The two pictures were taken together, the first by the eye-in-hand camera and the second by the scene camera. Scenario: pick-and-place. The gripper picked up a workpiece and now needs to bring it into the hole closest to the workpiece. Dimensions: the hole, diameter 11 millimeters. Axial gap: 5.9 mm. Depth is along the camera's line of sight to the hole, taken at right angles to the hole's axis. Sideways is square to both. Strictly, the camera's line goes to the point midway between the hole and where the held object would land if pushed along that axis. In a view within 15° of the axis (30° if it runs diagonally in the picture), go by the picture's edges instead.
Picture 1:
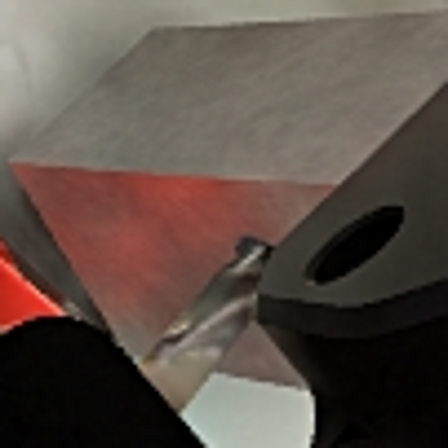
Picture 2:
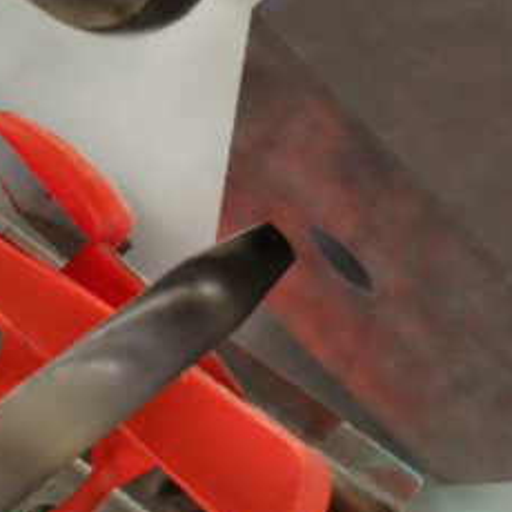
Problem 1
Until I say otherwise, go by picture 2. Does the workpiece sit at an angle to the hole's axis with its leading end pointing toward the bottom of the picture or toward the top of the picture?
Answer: down
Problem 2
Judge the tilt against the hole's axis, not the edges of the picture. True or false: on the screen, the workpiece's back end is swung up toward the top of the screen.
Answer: True
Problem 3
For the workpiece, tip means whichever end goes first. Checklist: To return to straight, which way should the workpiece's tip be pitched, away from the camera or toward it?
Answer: The tip should be pitched 8° toward the camera.
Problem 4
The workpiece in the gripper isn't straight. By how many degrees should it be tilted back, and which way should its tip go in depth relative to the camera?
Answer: 8°, tip toward the camera
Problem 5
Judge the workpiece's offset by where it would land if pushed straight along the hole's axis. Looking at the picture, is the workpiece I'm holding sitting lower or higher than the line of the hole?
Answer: higher
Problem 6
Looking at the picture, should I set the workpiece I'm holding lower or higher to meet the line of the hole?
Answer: lower
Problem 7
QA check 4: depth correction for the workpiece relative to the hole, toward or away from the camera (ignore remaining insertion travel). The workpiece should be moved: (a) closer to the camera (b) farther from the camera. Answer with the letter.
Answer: b
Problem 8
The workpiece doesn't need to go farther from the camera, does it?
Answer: Yes, it does.
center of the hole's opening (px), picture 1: [262, 259]
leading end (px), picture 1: [263, 258]
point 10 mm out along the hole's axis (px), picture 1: [232, 294]
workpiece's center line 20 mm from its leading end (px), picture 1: [207, 329]
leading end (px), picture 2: [278, 242]
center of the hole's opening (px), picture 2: [341, 260]
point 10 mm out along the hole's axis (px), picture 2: [284, 315]
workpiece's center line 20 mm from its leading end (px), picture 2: [144, 346]
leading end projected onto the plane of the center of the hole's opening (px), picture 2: [313, 208]
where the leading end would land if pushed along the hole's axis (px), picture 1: [280, 236]
